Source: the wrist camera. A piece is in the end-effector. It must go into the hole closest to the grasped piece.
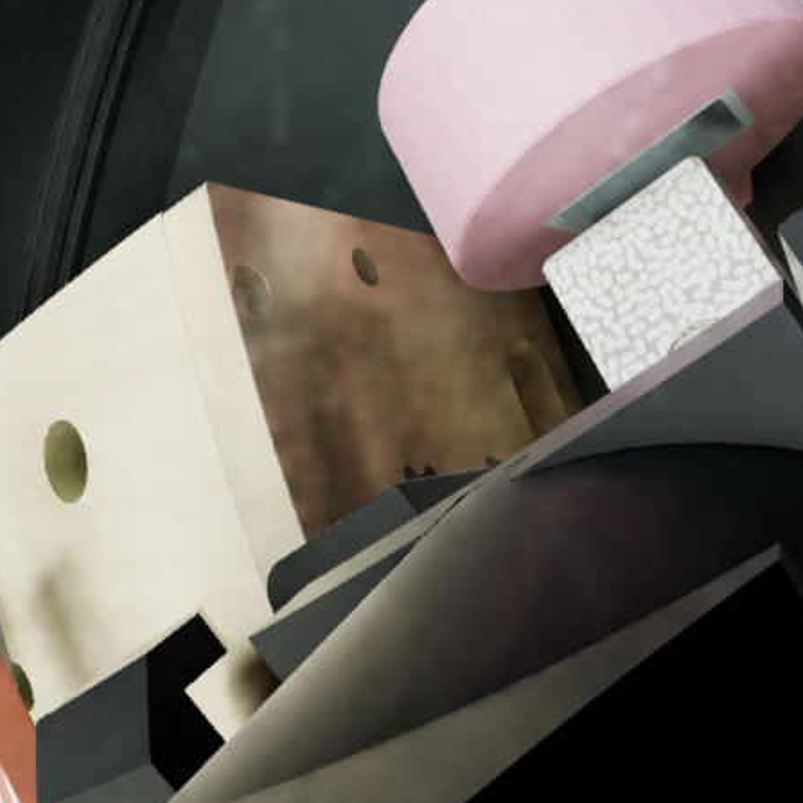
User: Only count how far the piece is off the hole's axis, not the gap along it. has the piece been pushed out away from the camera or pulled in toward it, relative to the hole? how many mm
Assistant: pushed out away from the camera, 3.6 mm

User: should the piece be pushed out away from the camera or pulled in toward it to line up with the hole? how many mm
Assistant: pulled in toward the camera, 3.6 mm

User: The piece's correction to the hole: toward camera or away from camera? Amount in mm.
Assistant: Toward camera, 3.6 mm.

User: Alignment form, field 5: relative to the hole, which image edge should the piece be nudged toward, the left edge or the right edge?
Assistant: Right edge

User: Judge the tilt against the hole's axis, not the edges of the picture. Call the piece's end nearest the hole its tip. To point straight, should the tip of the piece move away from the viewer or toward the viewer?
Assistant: toward

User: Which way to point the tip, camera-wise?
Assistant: Toward the camera.
